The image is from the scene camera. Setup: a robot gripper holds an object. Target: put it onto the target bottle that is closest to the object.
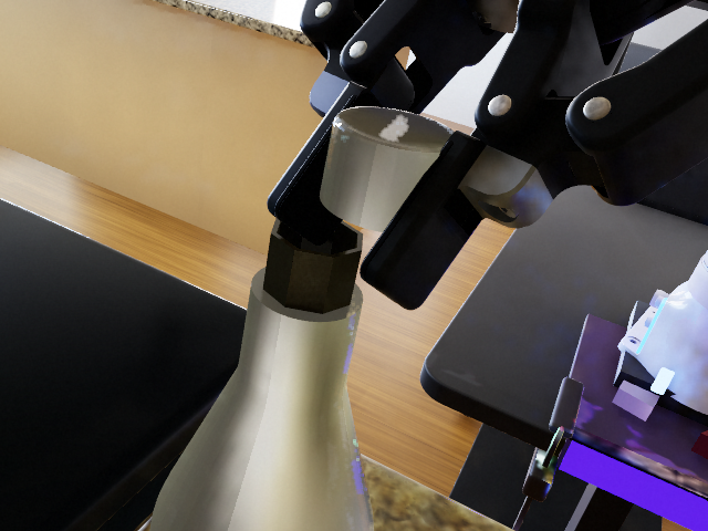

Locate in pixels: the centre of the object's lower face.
[382, 205]
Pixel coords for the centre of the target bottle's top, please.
[318, 233]
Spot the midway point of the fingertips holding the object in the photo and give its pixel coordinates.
[336, 260]
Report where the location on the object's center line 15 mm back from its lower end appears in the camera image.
[395, 146]
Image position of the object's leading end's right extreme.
[444, 217]
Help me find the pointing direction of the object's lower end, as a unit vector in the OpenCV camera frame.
[-0.18, 0.86, 0.48]
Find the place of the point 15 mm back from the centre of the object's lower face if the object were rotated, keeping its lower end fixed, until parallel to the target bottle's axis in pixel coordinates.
[396, 146]
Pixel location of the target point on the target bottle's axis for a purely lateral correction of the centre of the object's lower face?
[327, 184]
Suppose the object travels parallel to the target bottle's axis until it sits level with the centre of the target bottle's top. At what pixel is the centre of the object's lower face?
[370, 255]
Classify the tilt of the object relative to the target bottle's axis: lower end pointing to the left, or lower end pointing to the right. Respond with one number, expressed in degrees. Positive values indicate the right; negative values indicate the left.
0
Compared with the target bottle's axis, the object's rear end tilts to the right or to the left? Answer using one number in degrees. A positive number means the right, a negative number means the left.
0
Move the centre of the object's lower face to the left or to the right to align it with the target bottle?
Left
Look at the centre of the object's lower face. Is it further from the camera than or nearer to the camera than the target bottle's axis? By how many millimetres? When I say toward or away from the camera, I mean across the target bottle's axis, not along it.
Nearer, 6.2 mm
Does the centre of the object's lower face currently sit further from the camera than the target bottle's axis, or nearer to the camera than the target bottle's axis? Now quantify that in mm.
Nearer, 6.2 mm
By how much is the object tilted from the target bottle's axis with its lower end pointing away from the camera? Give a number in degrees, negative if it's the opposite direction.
1
